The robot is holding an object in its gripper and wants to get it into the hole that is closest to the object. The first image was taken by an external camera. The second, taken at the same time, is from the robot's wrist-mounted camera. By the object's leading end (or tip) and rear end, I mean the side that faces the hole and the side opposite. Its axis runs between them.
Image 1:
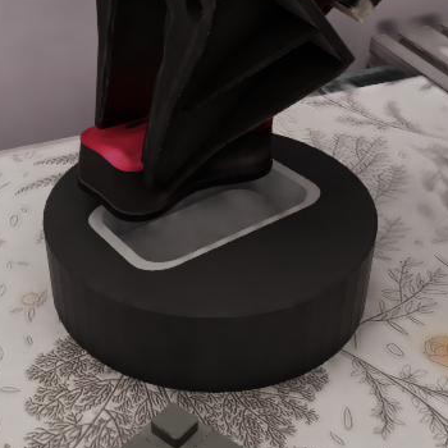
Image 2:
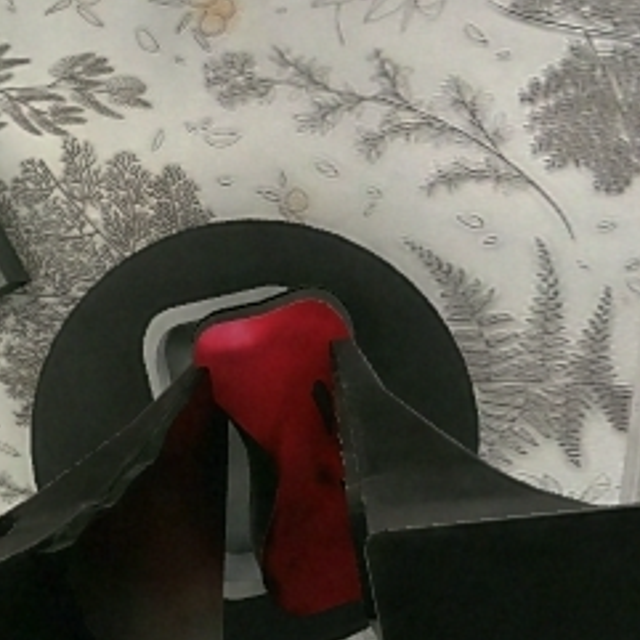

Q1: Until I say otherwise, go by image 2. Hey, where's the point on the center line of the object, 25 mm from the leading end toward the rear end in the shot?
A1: (305,471)
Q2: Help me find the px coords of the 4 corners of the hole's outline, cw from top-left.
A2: (146,331), (298,296), (357,557), (209,588)
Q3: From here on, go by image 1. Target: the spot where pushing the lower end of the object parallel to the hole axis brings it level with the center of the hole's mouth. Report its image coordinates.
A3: (175,193)
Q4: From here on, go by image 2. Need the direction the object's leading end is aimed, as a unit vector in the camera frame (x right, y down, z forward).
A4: [0.03, -0.19, 0.98]
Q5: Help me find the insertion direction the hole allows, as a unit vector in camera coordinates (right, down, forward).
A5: [0.02, -0.09, 1.00]
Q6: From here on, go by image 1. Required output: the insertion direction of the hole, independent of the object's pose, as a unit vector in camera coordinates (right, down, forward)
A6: [0.10, 0.81, 0.57]
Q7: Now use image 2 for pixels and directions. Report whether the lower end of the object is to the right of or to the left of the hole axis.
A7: Right
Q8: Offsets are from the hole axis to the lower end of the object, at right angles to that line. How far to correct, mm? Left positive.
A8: 12.8 mm
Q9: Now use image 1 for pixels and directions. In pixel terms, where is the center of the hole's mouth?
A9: (203,204)
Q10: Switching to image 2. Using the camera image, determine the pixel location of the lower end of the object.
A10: (298,430)
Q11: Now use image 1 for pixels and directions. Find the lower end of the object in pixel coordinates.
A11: (174,175)
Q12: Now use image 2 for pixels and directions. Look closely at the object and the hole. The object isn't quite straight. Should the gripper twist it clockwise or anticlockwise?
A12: clockwise
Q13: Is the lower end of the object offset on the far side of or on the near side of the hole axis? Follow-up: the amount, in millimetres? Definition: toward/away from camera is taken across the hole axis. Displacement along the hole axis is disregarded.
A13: Near side, 5.7 mm
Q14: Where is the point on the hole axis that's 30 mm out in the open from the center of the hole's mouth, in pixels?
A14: (252,485)
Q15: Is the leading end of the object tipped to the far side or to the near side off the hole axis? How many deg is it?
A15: Near side, 5 degrees
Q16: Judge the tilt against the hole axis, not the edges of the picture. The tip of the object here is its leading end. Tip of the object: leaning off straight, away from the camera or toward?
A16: Toward
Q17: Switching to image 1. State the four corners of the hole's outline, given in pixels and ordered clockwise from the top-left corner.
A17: (91,213), (244,150), (318,195), (154,270)
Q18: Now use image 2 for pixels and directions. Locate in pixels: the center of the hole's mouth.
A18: (253,446)
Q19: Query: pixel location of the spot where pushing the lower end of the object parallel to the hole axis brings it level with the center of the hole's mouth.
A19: (296,422)
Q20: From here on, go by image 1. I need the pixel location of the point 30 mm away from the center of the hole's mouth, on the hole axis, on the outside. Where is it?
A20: (204,138)
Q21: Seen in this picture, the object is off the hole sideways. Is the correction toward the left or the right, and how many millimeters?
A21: Toward the right, 11.3 mm
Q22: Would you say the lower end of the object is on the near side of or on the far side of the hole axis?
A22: Far side
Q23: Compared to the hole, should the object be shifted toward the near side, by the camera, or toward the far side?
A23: Toward the near side, 8.3 mm.
